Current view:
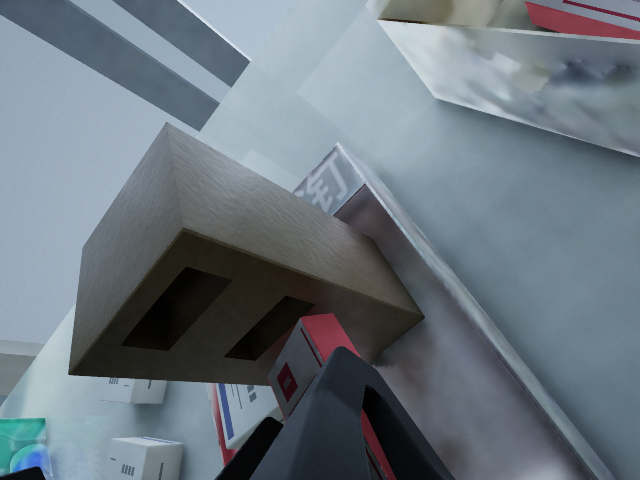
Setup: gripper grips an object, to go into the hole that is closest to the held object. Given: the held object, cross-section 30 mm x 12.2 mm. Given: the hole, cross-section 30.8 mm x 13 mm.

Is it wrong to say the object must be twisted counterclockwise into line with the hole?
Yes
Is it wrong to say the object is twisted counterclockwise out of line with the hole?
No
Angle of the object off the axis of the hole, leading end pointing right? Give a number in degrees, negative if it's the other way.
-6
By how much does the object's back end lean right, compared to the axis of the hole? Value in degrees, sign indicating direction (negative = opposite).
6
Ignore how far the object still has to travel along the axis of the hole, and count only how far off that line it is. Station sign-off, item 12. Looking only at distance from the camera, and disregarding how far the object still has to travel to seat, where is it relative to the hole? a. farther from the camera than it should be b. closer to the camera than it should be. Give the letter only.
a
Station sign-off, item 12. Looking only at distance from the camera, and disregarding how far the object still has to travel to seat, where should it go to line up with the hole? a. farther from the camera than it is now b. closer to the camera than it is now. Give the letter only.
b
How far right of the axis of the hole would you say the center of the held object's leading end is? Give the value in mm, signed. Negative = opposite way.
7.2
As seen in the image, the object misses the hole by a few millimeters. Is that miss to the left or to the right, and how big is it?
To the right, 7.2 mm
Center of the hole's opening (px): (269,330)
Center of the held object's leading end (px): (298,345)
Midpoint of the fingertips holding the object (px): (318,396)
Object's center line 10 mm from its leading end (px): (312,372)
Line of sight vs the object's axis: 63°
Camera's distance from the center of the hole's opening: 11.5 cm
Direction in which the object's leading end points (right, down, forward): [-0.45, -0.63, 0.63]
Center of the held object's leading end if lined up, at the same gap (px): (272,342)
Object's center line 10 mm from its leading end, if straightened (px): (309,374)
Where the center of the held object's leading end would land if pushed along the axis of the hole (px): (294,334)
